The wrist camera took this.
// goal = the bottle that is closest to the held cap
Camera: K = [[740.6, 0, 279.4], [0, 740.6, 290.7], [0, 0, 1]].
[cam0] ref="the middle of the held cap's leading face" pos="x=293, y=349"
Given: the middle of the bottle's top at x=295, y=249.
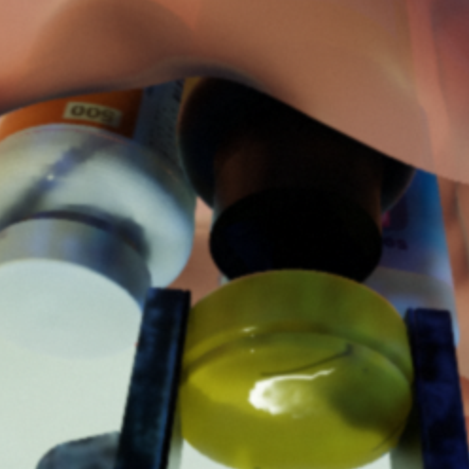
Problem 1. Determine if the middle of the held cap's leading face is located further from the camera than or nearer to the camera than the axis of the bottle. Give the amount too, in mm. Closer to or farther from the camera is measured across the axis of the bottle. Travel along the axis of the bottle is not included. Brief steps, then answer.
Leading end at x=293, y=349, bottle at x=295, y=249
Gap along the axis ≈ 17.3 mm
Pushed straight on, it lands at x=295, y=273
Its miss has a component of 23.8 px further from the camera
Scale that way ≈ 3.48 px/mm
Offset = 23.8 / 3.48 = 6.8 mm
Answer: Further, 6.8 mm

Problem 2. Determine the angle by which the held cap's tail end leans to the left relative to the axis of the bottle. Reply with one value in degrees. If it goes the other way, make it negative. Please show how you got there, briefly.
Leading end at x=293, y=349
10 mm back along its center line: x=292, y=397
If it were straight, that would be at x=291, y=400
The difference has a component of 1.0 px to the right
At about 6.02 px/mm, that's 1.0 / 6.02 = 0.2 mm
Its tail end leans asin(0.2 / 10) = 1° that way, so its leading end points to the left
Answer: -1

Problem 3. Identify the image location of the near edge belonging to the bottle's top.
x=297, y=185

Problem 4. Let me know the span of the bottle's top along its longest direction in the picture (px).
174 px

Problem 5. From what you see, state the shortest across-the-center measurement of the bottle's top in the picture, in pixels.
115 px

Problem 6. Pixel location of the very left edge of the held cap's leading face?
x=179, y=347

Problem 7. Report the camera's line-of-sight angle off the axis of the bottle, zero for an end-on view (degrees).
49°

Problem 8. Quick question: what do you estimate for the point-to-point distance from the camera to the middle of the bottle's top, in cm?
13.5 cm

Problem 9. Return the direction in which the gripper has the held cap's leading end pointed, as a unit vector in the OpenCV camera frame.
[0.02, -0.73, 0.68]

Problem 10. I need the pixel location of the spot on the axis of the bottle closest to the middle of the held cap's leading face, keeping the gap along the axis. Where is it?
x=292, y=327
